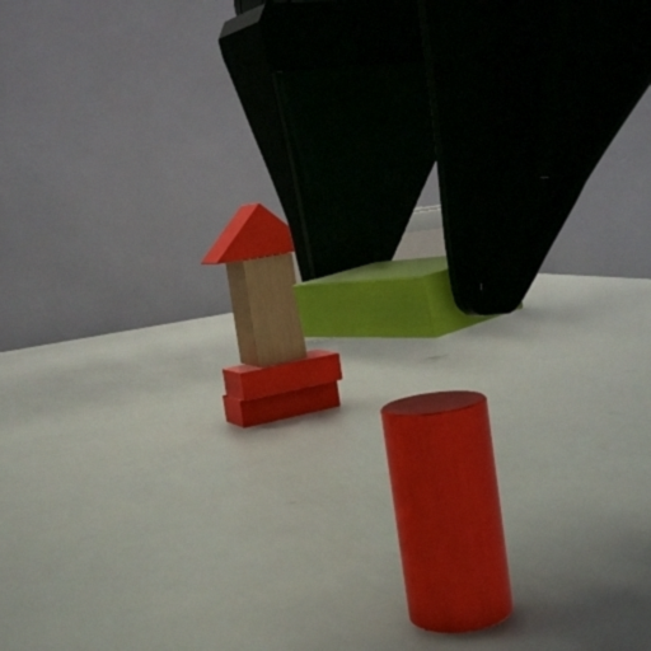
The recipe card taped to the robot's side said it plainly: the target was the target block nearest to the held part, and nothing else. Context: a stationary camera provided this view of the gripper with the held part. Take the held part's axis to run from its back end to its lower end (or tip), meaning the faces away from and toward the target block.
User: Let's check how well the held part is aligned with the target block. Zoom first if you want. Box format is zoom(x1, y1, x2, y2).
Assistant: zoom(290, 190, 590, 490)
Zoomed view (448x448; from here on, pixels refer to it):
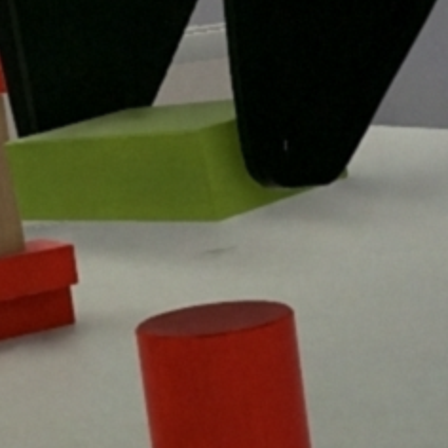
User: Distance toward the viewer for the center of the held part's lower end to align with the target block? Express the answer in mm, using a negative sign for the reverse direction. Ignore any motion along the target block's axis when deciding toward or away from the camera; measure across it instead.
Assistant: 1.3
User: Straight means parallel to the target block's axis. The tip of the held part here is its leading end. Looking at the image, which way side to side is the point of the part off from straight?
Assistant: Right
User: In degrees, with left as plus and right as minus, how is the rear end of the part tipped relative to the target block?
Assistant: +4°
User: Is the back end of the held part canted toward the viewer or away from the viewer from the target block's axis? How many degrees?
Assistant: Toward, 1°
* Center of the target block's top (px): (213, 317)
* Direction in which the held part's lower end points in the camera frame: [0.21, 0.97, 0.13]
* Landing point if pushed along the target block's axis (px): (192, 318)
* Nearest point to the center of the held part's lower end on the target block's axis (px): (197, 199)
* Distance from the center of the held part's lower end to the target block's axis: 3.6 mm
